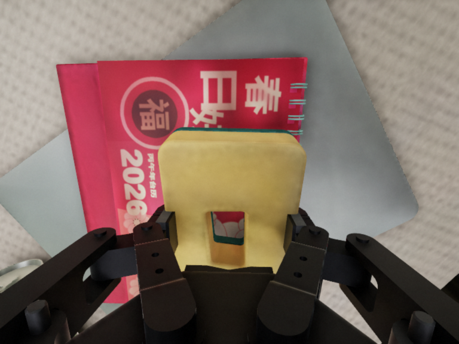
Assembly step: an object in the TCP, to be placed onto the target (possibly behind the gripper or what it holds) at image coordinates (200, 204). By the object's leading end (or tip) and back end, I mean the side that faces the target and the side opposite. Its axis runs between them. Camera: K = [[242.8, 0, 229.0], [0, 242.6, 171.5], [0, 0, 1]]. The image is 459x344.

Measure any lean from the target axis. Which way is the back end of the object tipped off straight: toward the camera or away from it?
The back end is tipped away from the camera.

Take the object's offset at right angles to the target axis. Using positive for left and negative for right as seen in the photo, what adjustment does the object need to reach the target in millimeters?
+22.1 mm

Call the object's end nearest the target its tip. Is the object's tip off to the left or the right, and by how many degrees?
The left, 2°

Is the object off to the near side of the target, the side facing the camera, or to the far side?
near
